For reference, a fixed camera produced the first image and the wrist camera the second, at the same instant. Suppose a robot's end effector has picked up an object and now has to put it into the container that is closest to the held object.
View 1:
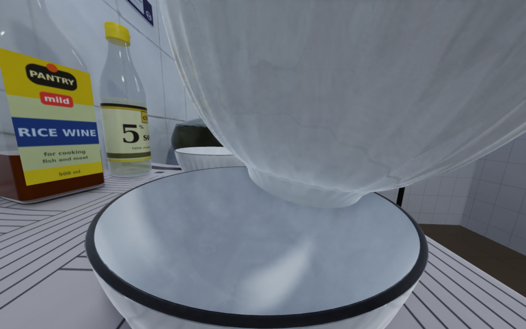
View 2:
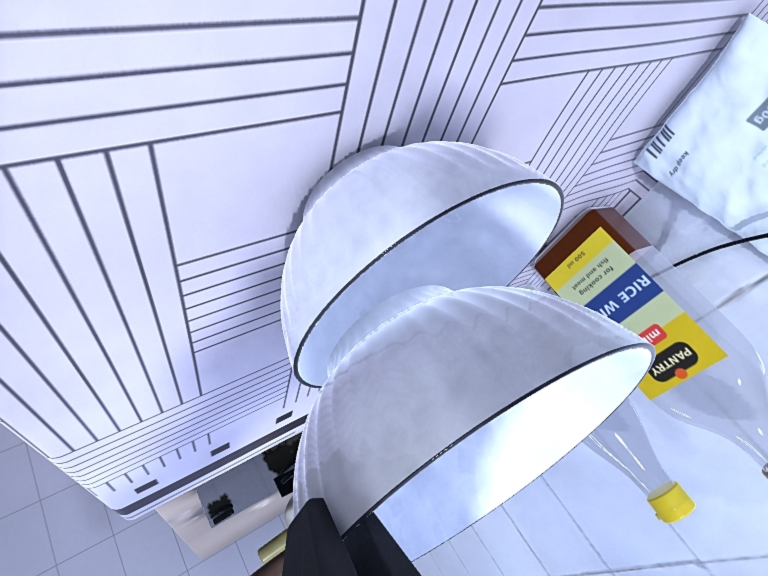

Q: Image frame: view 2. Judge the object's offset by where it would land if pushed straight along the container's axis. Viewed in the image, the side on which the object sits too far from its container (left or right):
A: Left
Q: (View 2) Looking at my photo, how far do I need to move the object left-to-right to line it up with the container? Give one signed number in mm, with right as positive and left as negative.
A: +20.5 mm
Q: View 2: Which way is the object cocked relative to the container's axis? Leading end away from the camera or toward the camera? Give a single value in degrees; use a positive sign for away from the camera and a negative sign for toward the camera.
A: 12
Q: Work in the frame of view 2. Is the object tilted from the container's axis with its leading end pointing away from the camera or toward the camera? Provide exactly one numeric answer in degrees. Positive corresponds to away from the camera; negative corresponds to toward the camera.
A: 12
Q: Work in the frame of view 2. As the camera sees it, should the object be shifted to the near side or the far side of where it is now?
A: the far side
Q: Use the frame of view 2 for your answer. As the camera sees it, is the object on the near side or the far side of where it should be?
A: the near side
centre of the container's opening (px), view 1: x=260, y=190
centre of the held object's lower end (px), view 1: x=301, y=175
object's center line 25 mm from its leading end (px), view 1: x=313, y=125
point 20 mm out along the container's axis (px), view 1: x=262, y=148
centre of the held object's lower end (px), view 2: x=396, y=341
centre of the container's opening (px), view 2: x=435, y=299
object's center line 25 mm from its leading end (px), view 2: x=434, y=397
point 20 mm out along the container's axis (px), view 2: x=466, y=342
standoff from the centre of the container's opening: 6.6 mm
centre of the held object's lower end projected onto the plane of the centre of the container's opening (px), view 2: x=386, y=327
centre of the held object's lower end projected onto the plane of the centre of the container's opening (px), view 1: x=300, y=187
